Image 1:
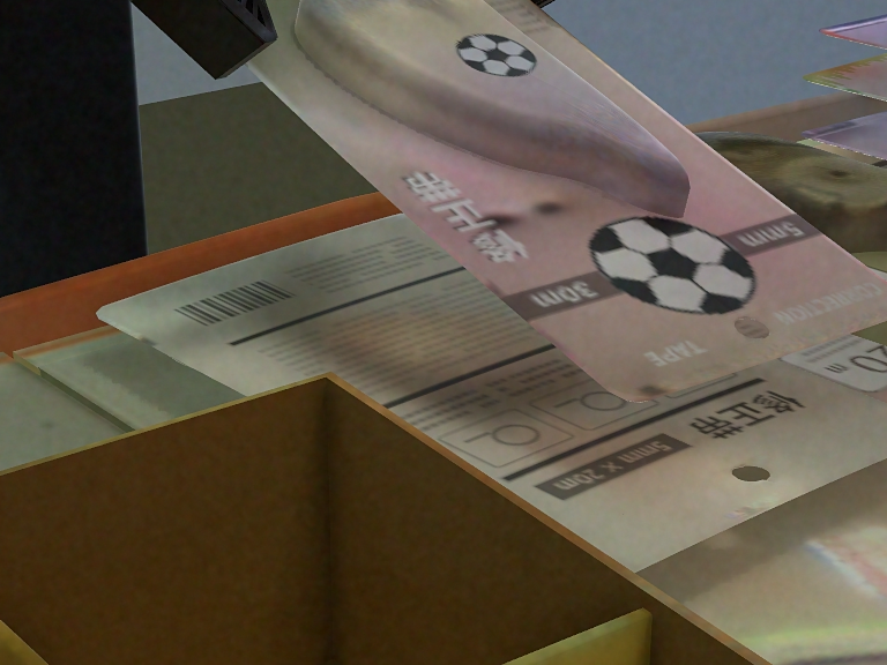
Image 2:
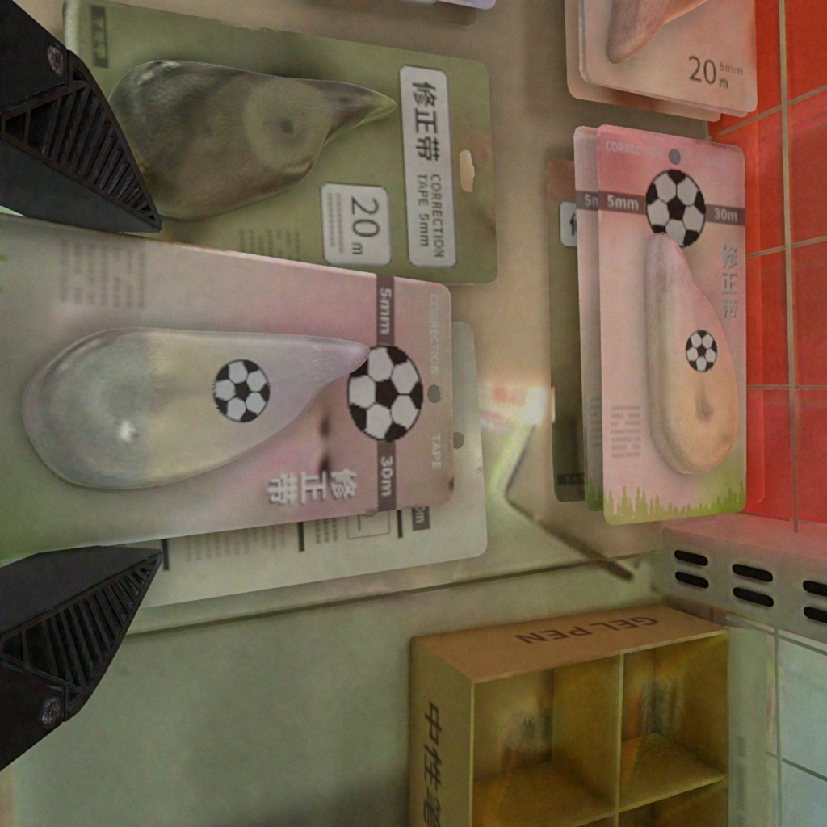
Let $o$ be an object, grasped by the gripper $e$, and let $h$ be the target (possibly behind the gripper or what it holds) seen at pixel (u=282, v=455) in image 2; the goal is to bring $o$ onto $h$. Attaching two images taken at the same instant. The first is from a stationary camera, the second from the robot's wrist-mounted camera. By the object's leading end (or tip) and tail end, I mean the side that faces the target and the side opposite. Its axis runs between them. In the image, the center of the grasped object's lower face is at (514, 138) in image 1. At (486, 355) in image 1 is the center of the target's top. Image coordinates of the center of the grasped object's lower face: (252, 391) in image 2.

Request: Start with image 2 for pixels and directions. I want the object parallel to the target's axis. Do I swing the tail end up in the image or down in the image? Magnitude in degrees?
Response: Up, 1°
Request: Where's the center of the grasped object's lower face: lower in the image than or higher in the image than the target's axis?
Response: Higher
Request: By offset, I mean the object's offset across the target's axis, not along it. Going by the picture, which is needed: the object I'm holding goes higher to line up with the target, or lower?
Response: lower
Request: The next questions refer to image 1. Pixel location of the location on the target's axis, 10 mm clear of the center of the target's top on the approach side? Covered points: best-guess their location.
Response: (487, 309)
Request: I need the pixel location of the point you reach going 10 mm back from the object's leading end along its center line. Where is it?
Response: (524, 97)
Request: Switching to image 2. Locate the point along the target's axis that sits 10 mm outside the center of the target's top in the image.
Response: (289, 457)
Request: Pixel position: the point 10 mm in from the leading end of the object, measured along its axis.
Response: (270, 391)
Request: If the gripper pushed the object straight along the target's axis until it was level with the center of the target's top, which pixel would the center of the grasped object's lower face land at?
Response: (230, 394)
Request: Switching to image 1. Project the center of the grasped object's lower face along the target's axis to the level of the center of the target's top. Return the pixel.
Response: (511, 305)
